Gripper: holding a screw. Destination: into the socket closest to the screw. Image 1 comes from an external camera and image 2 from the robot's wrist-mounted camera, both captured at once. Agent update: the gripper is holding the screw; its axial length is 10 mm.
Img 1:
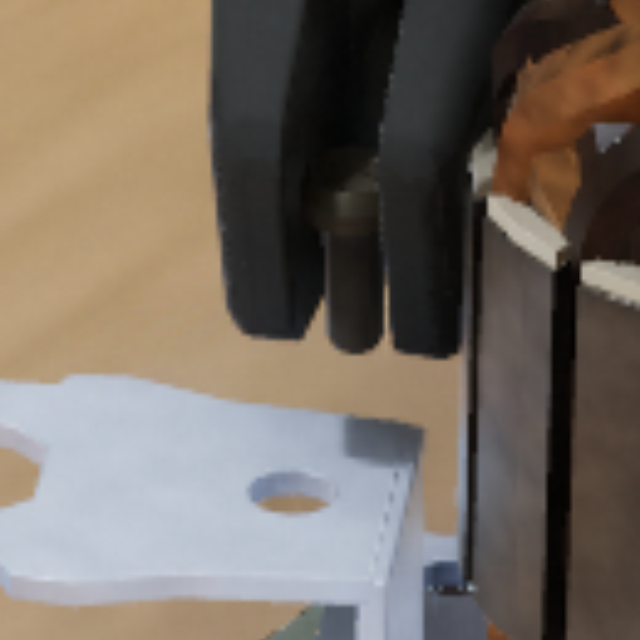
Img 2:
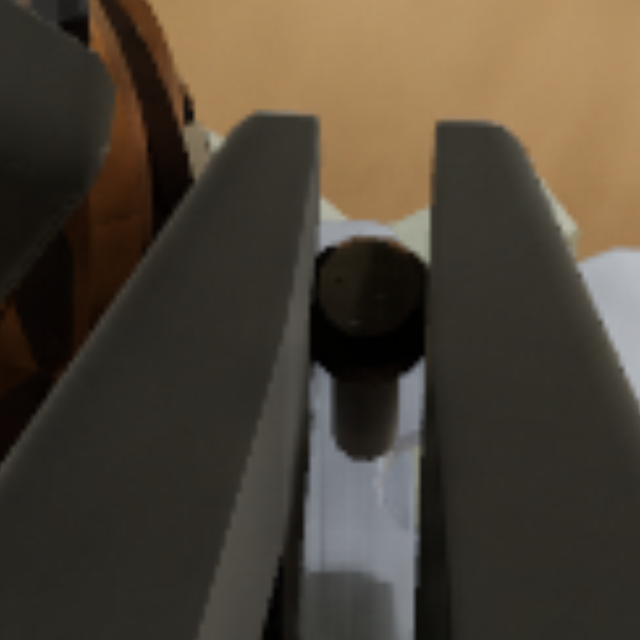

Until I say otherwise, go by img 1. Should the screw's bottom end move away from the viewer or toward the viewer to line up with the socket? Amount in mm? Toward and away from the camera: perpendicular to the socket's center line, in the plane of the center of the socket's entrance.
Toward, 1.1 mm
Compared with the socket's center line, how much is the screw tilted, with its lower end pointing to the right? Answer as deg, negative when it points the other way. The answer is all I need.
2
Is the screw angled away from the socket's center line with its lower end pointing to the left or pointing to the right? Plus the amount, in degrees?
Right, 2 degrees
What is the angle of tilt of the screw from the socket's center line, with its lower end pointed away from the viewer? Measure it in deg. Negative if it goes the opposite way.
5
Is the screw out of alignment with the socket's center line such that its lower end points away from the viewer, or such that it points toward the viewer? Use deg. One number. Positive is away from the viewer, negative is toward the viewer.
5
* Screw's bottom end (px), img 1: (355, 341)
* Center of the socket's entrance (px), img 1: (292, 491)
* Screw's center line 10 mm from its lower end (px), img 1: (352, 167)
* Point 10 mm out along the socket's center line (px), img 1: (295, 309)
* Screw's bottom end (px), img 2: (365, 434)
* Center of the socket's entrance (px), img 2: (428, 481)
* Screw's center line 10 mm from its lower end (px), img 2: (368, 285)
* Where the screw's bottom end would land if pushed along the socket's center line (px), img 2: (366, 519)
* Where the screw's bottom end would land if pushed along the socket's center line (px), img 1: (352, 481)
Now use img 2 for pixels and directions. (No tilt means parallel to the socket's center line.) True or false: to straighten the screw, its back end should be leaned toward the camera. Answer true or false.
true
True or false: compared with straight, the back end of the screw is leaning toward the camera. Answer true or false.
false
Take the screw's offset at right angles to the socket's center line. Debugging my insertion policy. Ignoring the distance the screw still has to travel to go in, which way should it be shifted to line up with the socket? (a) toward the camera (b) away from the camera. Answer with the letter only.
b
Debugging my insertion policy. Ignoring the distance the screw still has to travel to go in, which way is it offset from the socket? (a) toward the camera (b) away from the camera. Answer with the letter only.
a
